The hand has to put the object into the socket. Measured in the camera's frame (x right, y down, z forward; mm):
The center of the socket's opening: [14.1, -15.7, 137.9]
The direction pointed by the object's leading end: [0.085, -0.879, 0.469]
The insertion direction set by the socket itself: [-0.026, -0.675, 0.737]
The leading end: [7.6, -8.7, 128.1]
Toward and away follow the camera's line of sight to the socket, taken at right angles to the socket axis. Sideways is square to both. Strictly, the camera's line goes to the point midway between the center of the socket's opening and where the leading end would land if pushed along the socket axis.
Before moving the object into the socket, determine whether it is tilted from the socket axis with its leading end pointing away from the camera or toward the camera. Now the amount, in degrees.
18° toward
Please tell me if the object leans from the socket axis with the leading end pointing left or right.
right
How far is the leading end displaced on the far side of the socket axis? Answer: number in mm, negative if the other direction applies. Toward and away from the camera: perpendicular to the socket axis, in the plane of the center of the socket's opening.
-3
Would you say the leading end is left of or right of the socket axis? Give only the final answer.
left
